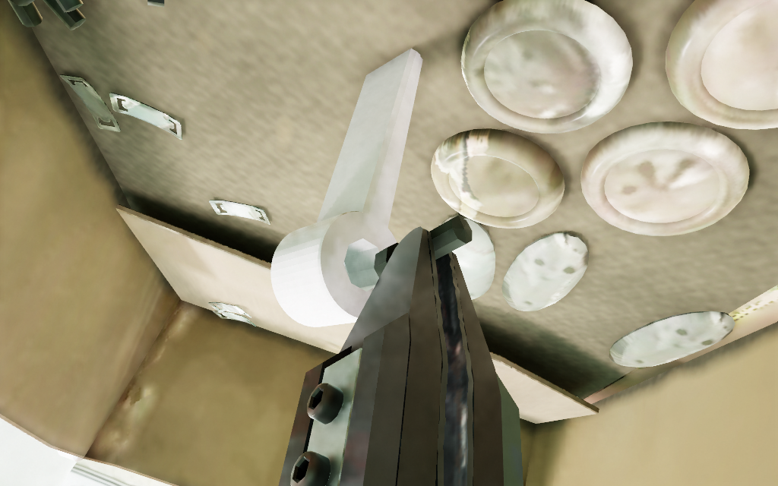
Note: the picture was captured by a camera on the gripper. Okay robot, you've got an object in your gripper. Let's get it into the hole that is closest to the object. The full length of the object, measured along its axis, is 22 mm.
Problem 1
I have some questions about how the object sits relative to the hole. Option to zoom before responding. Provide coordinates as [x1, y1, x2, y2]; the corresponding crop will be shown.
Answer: [300, 180, 530, 410]
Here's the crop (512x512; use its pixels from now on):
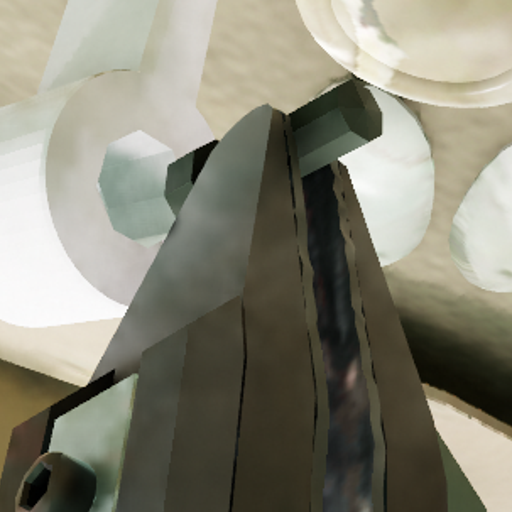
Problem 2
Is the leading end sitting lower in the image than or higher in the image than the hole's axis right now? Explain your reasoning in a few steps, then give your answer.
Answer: Leading end at (199, 198), hole at (143, 188)
Gap along the axis ≈ 7.0 mm
Pushed straight in, it lands at (152, 208)
Its miss has a component of 21.2 px down in the image
Scale that way ≈ 9.87 px/mm
Offset = 21.2 / 9.87 = 2.1 mm
Answer: lower
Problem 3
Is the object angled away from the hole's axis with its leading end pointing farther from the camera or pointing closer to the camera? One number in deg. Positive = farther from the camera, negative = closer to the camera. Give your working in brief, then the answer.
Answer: If it were straight, the object would be seen about 44° from end-on
It's seen about 47° from end-on
Its back end leans 47 - 44 = 3° farther from the camera, so its leading end points closer to the camera
Answer: -3
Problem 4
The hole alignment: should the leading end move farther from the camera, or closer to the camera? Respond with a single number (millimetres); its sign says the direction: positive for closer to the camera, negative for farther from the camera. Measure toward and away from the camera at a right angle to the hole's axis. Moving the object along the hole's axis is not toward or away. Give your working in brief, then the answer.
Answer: Leading end at (199, 198), hole at (143, 188)
Gap along the axis ≈ 7.0 mm
Pushed straight in, it lands at (152, 208)
Its miss has a component of 4.1 px farther from the camera
Scale that way ≈ 7.35 px/mm
Offset = 4.1 / 7.35 = 0.6 mm
Answer: 0.6
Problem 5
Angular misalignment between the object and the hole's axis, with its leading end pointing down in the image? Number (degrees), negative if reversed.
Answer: 12
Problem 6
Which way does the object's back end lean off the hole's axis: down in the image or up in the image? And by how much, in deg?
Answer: up, 12°
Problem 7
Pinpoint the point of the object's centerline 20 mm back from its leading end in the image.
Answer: (348, 117)
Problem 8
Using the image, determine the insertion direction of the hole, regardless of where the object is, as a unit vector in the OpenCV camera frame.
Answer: [-0.68, 0.18, 0.71]
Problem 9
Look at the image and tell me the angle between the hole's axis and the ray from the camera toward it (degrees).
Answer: 42°
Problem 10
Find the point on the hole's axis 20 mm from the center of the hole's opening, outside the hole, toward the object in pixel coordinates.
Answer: (288, 154)
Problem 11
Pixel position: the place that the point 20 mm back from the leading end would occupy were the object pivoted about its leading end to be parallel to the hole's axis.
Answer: (357, 163)
